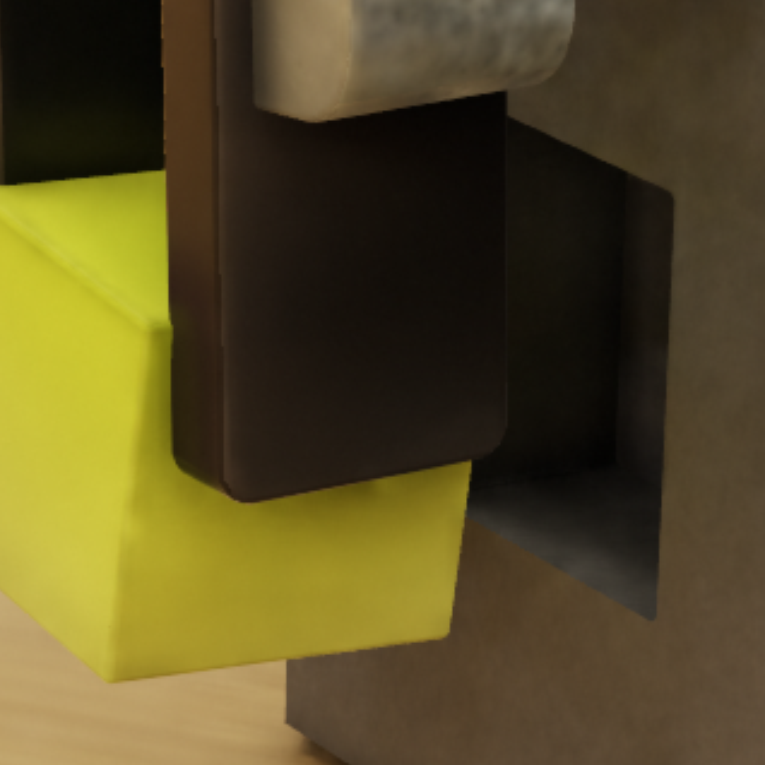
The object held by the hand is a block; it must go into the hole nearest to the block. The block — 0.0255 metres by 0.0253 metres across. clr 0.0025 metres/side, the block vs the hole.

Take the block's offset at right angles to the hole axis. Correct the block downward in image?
No

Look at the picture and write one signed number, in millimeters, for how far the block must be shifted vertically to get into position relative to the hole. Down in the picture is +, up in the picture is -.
-1.2 mm

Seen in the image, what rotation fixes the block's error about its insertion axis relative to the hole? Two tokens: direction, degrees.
anticlockwise 6

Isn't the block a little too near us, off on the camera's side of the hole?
Yes

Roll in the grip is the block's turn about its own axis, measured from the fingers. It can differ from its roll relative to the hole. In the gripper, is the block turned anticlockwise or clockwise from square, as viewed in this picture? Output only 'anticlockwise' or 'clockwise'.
clockwise

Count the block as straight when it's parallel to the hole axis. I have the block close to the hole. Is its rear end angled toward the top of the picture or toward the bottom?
Top

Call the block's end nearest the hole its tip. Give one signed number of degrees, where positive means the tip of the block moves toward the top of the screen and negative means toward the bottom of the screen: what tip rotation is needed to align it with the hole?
2
